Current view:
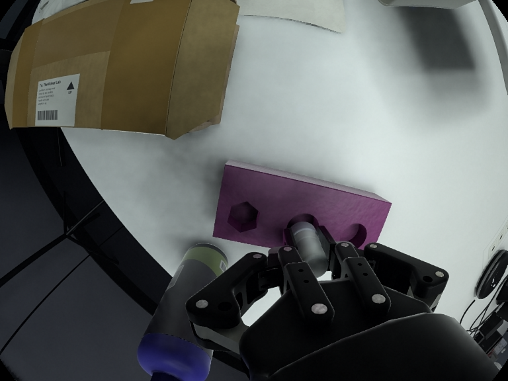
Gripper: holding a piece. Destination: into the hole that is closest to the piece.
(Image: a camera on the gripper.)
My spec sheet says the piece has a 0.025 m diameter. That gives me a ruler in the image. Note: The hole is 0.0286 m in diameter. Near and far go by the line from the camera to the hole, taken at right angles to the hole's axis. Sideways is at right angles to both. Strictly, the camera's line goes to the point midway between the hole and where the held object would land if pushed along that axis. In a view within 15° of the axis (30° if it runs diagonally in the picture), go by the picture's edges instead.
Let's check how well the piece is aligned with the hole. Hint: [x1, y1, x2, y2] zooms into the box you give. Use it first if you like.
[260, 190, 370, 300]
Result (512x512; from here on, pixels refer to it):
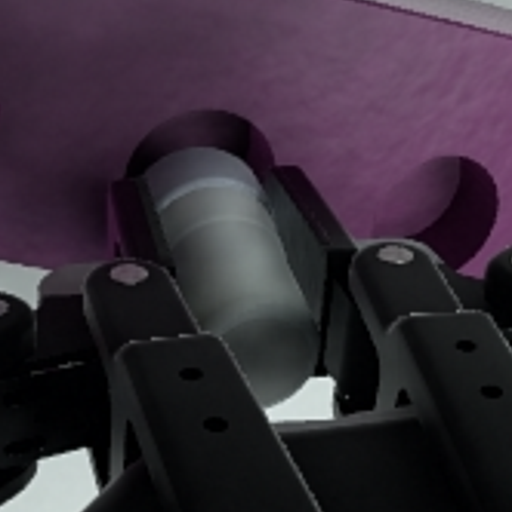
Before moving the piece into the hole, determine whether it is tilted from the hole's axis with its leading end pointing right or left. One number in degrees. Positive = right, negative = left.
0.4
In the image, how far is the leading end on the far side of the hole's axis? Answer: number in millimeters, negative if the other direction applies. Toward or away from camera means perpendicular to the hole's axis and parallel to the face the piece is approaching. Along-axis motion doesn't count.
4.2
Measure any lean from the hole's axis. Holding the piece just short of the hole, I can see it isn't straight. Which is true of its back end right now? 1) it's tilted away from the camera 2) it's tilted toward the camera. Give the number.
2
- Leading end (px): (194, 209)
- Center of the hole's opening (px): (200, 181)
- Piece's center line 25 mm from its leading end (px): (221, 273)
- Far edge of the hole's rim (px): (227, 241)
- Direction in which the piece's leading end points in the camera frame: [0.03, -0.22, 0.97]
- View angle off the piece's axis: 27.3°
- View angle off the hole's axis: 28.8°
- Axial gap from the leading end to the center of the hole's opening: 1.0 mm
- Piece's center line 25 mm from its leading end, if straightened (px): (225, 279)
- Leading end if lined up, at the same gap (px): (201, 183)
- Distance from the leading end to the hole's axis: 5.2 mm
